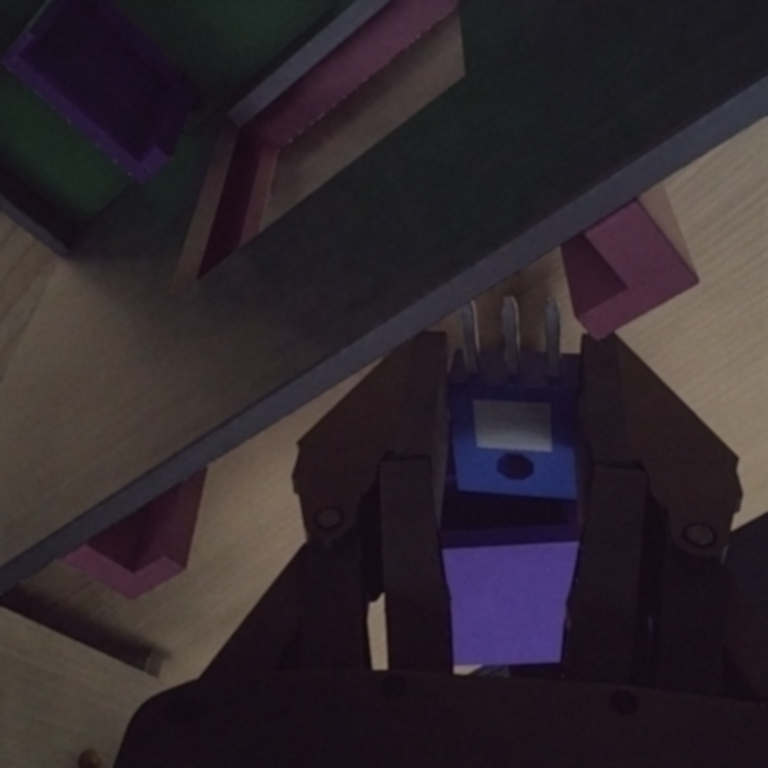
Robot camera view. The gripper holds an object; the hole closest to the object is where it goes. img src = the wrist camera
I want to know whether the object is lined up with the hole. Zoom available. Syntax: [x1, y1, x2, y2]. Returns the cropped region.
[350, 240, 730, 620]
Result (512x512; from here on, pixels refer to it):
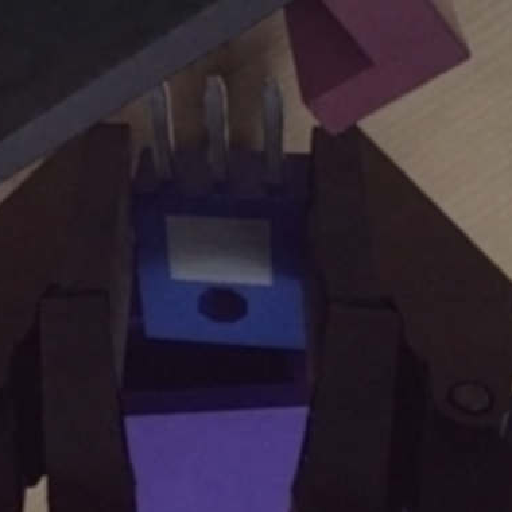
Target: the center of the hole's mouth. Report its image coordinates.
(194, 349)
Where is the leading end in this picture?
(228, 319)
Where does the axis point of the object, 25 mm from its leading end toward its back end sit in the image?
(222, 206)
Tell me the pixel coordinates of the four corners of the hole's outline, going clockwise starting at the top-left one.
(100, 319), (284, 307), (296, 382), (100, 393)
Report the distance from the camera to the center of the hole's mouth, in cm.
20.6 cm
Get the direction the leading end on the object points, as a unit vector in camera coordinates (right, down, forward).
[0.13, 0.75, 0.65]
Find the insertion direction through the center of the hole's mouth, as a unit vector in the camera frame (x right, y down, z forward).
[0.12, 0.73, 0.67]
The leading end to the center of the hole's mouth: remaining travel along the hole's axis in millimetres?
1.0 mm
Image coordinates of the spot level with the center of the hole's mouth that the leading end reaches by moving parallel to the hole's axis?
(228, 323)
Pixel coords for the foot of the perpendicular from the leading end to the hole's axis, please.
(194, 345)
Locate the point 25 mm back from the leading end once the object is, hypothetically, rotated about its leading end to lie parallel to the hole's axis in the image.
(224, 210)
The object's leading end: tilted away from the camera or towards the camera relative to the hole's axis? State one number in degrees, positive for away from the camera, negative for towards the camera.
-2
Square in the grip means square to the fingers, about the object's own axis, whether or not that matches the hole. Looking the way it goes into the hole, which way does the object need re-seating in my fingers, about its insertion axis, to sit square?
Counterclockwise
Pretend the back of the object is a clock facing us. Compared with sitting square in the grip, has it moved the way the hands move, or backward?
It has moved the way the hands move, 6°.
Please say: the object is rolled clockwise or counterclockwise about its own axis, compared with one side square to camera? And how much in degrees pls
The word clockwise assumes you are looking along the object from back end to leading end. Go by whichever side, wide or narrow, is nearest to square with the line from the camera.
9 degrees clockwise
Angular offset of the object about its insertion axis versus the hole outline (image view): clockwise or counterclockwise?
clockwise
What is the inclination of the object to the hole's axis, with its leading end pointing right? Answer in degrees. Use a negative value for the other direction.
1
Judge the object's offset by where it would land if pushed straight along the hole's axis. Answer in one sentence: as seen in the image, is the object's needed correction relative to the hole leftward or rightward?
Its needed correction is leftward.
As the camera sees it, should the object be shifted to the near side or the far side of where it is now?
the near side
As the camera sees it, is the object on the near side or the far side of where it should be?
the far side
